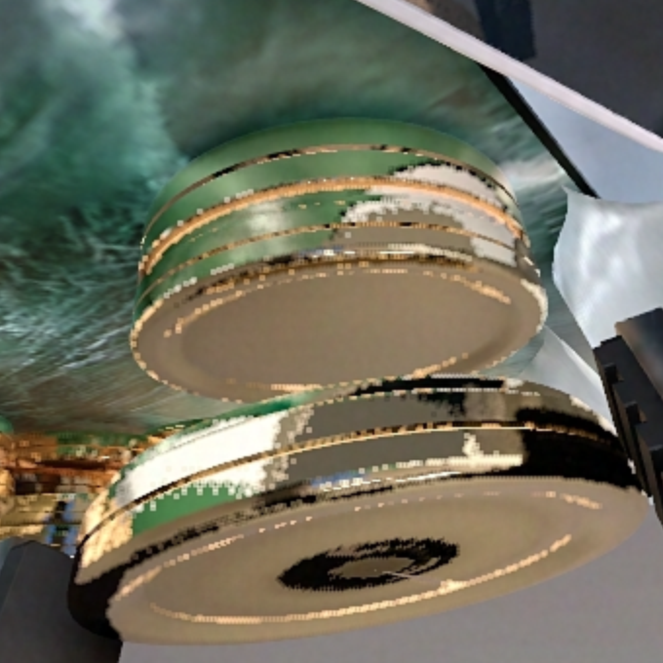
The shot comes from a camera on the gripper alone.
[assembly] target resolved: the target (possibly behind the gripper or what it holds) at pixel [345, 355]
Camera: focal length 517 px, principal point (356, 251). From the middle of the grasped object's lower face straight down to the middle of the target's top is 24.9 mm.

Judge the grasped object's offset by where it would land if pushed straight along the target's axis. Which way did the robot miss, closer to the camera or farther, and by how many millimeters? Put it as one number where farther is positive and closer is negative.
-7.6 mm
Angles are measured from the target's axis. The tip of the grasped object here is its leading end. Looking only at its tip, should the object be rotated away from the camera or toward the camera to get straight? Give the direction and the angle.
Toward the camera, 13°
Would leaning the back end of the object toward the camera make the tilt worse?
Yes
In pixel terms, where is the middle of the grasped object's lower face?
(361, 500)
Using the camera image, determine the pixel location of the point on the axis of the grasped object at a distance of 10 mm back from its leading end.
(372, 578)
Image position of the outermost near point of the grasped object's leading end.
(345, 380)
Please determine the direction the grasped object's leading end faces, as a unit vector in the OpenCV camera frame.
[-0.15, -0.72, 0.68]
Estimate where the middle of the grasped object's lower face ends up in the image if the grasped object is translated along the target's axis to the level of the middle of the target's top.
(346, 341)
